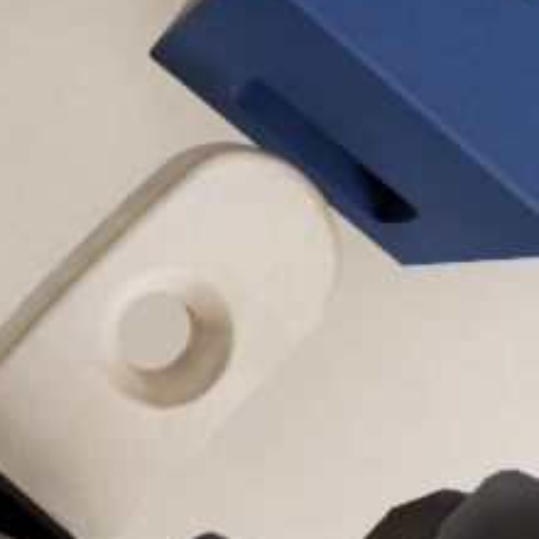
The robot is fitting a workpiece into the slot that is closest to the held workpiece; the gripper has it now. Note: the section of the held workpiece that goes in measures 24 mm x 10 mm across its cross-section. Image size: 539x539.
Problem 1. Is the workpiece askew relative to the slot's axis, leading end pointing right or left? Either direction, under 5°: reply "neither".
right
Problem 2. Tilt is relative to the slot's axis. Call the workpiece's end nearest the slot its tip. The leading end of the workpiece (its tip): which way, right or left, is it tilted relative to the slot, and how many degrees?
Right, 9°
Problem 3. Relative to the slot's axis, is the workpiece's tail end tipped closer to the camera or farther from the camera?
farther
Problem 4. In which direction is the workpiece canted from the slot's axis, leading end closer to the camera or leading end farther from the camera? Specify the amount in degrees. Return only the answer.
closer, 2°
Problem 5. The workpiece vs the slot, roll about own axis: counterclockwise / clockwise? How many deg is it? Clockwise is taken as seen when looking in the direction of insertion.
clockwise, 8°
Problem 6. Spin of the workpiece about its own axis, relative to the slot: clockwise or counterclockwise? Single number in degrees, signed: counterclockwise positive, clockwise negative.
-8
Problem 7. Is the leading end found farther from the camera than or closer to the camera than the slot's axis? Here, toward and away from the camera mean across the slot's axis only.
closer
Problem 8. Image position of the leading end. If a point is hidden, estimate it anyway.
(302, 181)
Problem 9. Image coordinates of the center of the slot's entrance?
(322, 154)
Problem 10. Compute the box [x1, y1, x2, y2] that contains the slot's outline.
[223, 73, 427, 225]
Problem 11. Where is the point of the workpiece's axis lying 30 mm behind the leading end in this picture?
(110, 375)
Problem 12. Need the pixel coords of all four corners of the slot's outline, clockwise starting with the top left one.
(223, 93), (255, 73), (427, 218), (381, 225)
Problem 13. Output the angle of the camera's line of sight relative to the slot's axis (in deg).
70°
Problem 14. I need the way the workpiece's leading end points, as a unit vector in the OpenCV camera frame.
[0.70, -0.70, 0.11]
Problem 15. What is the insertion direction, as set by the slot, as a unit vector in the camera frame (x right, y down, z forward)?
[0.58, -0.80, 0.15]
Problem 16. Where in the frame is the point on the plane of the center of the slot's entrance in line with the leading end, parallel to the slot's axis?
(326, 148)
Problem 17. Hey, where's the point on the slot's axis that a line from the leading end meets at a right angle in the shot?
(299, 186)
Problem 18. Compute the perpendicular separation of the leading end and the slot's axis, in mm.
2.2 mm
